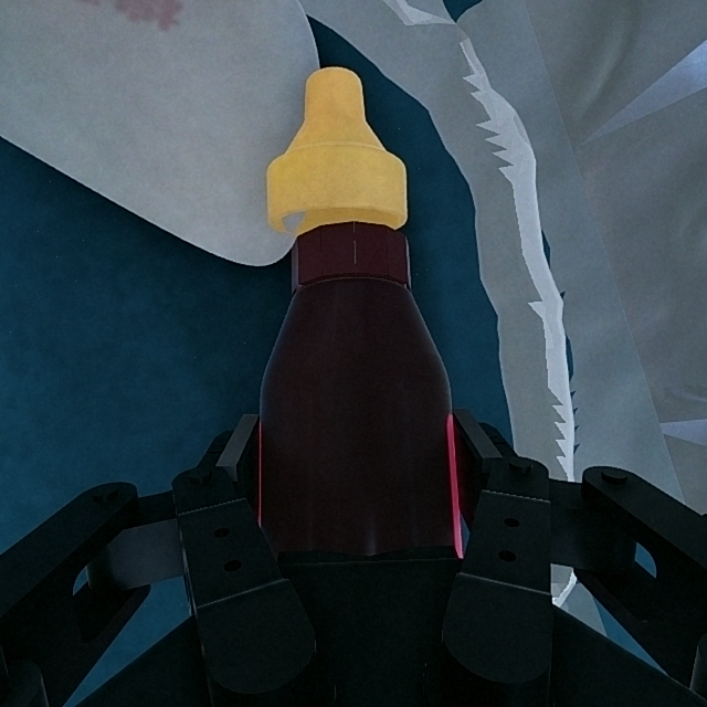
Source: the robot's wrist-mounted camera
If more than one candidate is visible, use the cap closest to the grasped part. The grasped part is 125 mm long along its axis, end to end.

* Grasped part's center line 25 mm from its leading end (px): [352, 324]
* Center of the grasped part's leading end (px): [350, 248]
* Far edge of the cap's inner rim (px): [339, 237]

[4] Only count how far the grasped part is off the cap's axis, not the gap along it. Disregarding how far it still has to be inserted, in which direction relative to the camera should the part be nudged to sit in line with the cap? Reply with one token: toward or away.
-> toward
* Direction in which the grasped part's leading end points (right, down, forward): [-0.03, -0.98, 0.19]
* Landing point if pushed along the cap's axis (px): [349, 226]
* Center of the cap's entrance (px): [338, 224]

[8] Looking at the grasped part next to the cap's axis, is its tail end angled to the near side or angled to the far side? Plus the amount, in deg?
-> Near side, 13 degrees
